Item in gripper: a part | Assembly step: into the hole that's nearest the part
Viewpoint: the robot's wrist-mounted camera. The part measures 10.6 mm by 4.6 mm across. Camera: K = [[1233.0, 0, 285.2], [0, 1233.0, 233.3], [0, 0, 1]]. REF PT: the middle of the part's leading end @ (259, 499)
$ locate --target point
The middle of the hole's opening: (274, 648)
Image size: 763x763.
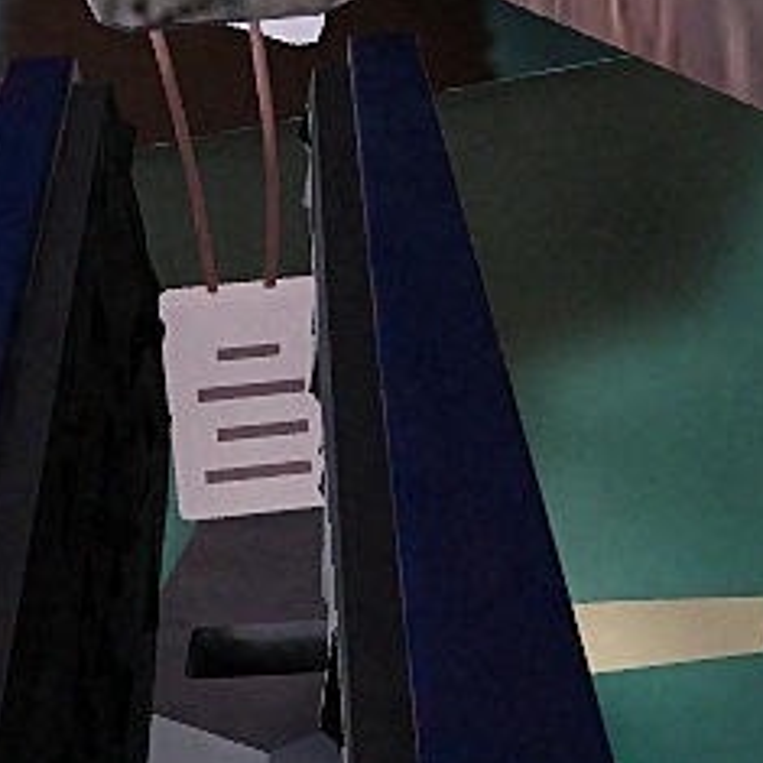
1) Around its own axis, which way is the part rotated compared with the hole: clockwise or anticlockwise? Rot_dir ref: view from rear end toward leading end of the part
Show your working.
Across its leading end, its midline runs from (179, 508) to (338, 491)
Matched to the hole, that would run from (180, 504) to (339, 495)
So it's rolled about 7° anticlockwise
=> anticlockwise

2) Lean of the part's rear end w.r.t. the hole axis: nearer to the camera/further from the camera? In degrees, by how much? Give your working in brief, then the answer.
Leading end at (259, 499)
30 mm back along its center line: (221, 47)
If it were straight, that would be at (217, 47)
The difference has a component of 0.2 px nearer to the camera
At about 1.71 px/mm, that's 0.2 / 1.71 = 0.1 mm
Its rear end leans asin(0.1 / 30) = 0° that way
=> 0°

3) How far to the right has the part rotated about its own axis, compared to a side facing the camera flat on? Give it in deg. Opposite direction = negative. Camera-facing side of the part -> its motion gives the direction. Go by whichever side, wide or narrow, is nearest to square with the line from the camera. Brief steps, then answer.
Across its leading end, its midline runs from (179, 508) to (338, 491)
Square to the camera, that would run from (179, 507) to (338, 492)
So it's rolled about 2° to the right
=> 2

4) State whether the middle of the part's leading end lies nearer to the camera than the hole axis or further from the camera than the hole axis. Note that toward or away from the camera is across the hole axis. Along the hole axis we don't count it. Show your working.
Leading end at (259, 499), hole at (274, 648)
Gap along the axis ≈ 12.5 mm
Pushed straight in, it lands at (275, 665)
Its miss has a component of 17.1 px nearer to the camera
Scale that way ≈ 8.34 px/mm
Offset = 17.1 / 8.34 = 2.1 mm
=> nearer

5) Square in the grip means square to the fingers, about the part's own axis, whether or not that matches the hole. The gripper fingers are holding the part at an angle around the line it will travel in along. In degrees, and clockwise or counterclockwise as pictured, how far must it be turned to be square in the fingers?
7 degrees, clockwise

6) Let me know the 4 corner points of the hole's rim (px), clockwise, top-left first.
(192, 627), (360, 617), (363, 670), (182, 680)

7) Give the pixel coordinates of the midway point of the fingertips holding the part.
(234, 237)

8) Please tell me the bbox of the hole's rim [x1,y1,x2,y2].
[182, 617, 363, 680]

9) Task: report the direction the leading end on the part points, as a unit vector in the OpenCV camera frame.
[0.07, 0.96, 0.26]
